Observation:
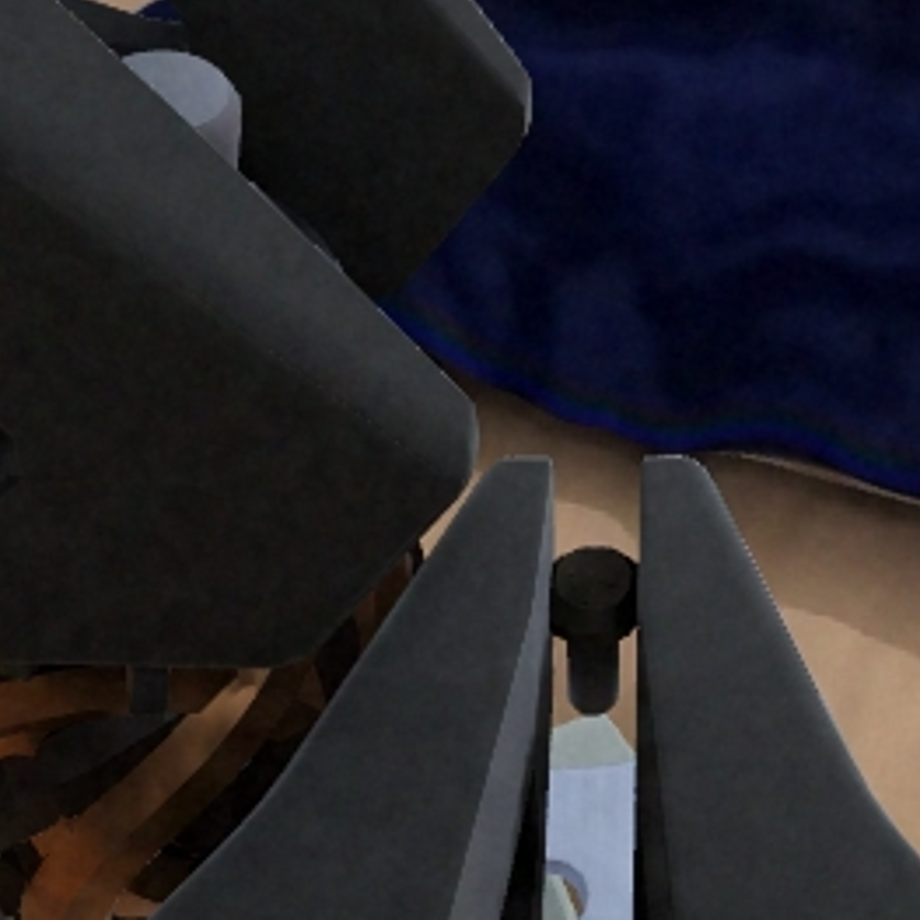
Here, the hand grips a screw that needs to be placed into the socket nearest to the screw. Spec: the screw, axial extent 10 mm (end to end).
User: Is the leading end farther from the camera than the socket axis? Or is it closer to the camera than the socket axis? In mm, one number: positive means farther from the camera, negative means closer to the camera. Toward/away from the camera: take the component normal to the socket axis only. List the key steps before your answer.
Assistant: Leading end at [593, 698], socket at [549, 894]
Gap along the axis ≈ 14.5 mm
Pushed straight in, it lands at [557, 855]
Its miss has a component of 39.9 px farther from the camera
Scale that way ≈ 16.62 px/mm
Offset = 39.9 / 16.62 = 2.4 mm
Answer: 2.4
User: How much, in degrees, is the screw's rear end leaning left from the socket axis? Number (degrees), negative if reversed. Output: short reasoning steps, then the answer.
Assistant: Leading end at [593, 698]
10 mm back along its center line: [593, 576]
If it were straight, that would be at [621, 577]
The difference has a component of 27.7 px left
At about 19.54 px/mm, that's 27.7 / 19.54 = 1.4 mm
Its rear end leans asin(1.4 / 10) = 8° that way, so its leading end points right
Answer: 8
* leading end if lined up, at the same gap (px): [585, 737]
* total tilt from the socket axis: 8°
